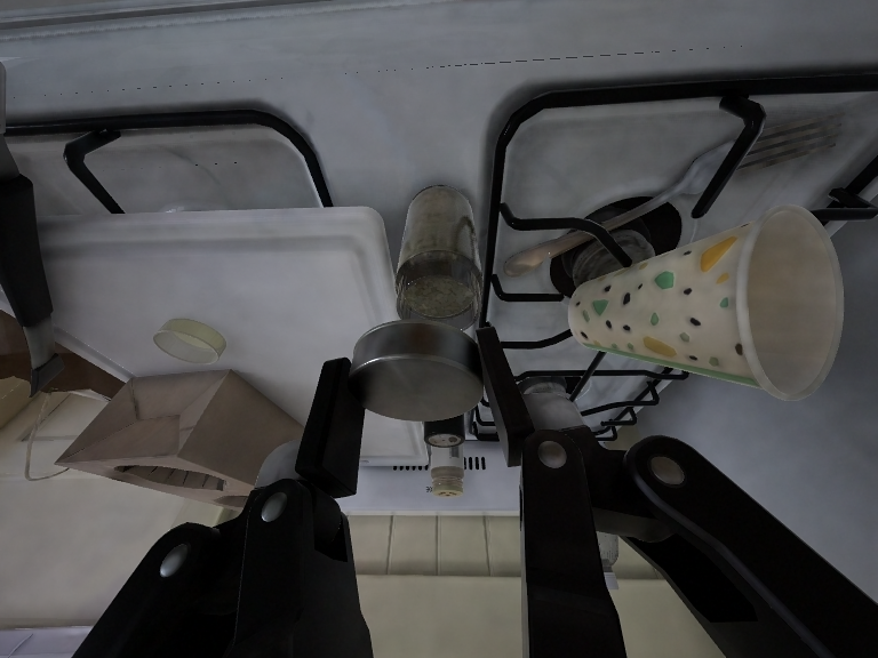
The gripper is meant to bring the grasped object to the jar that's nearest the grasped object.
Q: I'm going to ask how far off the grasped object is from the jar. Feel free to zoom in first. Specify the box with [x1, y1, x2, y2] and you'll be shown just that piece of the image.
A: [290, 200, 510, 420]
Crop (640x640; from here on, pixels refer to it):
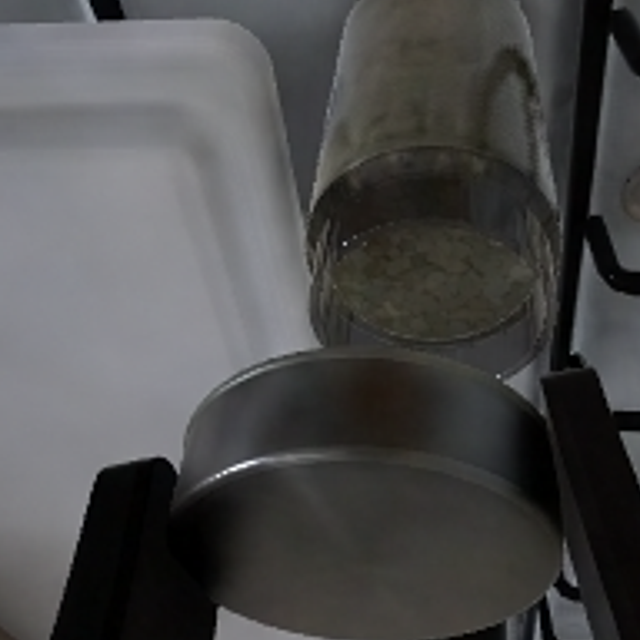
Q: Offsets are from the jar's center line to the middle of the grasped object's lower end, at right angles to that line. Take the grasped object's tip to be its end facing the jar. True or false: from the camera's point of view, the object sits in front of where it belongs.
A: True
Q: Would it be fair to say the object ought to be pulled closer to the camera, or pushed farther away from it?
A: pushed
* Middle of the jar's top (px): (432, 318)
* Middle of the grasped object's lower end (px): (374, 466)
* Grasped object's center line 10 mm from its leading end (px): (368, 538)
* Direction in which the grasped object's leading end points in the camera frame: [0.02, -0.76, 0.65]
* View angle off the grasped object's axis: 56°
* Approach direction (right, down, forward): [0.01, -0.74, 0.67]
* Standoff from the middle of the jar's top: 32.2 mm
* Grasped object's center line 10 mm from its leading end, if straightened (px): (369, 537)
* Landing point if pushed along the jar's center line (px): (386, 292)
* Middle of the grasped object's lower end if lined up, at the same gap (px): (430, 491)
